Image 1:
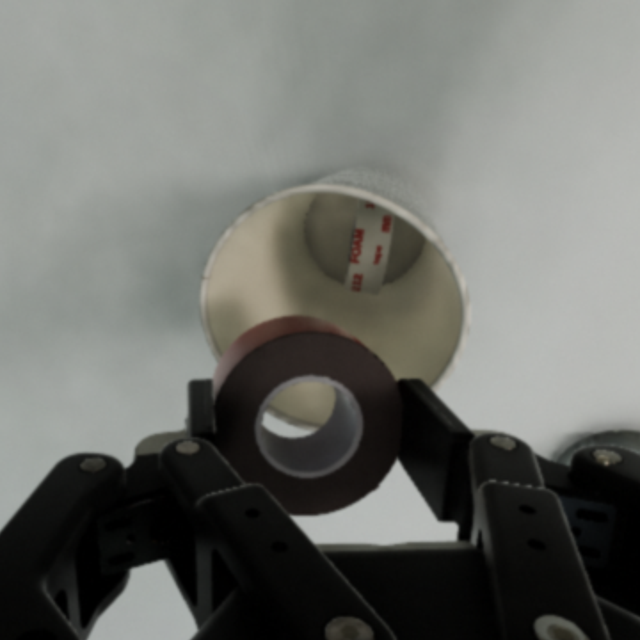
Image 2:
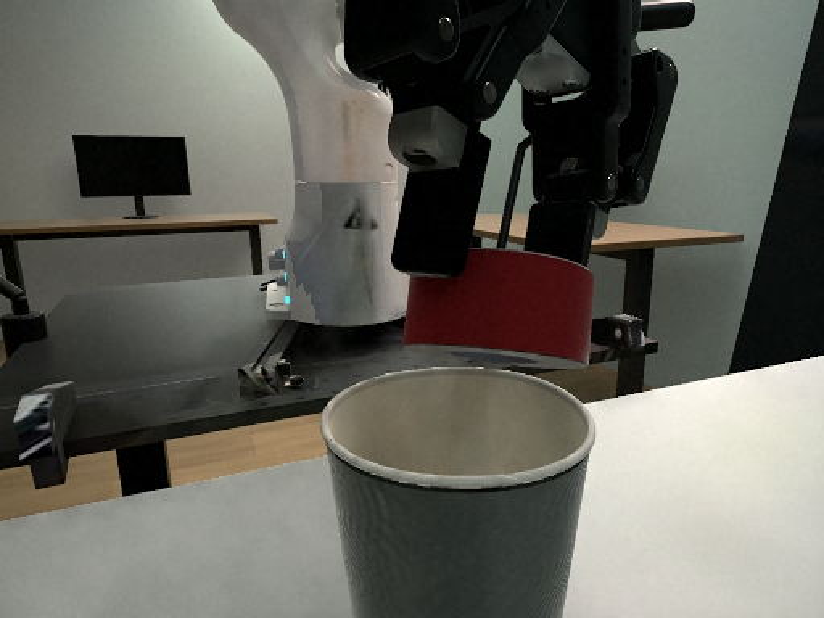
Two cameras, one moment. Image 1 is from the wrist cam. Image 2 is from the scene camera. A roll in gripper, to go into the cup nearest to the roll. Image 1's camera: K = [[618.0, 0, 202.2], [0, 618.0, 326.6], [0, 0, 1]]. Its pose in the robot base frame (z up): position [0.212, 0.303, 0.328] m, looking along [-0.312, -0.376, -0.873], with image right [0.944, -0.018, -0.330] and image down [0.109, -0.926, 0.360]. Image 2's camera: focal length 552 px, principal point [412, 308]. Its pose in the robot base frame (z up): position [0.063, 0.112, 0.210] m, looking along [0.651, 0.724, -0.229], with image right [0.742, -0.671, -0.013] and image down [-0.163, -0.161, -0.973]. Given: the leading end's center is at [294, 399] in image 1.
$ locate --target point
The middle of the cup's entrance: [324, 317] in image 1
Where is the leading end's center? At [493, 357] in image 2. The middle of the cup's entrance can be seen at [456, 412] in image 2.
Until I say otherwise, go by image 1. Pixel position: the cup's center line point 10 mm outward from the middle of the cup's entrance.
[319, 328]
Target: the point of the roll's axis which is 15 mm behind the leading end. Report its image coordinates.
[303, 415]
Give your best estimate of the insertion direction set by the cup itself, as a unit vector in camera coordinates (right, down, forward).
[0.33, -0.36, 0.87]
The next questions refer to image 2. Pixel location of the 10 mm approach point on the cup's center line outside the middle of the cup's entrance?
[456, 383]
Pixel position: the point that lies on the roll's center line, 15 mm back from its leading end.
[498, 306]
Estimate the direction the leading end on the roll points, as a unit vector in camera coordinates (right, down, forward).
[-0.11, 0.98, -0.15]
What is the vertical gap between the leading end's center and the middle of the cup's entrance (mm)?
24.2
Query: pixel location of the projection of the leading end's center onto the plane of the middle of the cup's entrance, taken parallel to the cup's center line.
[492, 435]
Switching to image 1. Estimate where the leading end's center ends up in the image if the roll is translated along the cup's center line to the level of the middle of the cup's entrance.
[308, 366]
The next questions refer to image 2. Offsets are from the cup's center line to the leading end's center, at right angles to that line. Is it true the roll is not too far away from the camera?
Yes
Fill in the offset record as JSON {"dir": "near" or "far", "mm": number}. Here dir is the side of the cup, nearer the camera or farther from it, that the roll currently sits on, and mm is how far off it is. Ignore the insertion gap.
{"dir": "near", "mm": 15.7}
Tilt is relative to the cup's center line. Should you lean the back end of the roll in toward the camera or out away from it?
toward
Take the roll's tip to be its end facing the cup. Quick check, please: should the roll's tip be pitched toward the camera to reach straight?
No
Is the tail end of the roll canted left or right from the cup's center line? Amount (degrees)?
5° right
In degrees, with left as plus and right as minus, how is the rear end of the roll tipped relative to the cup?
-5°
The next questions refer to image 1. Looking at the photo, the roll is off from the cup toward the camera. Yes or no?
No
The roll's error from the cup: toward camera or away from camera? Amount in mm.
Away from camera, 19.3 mm.
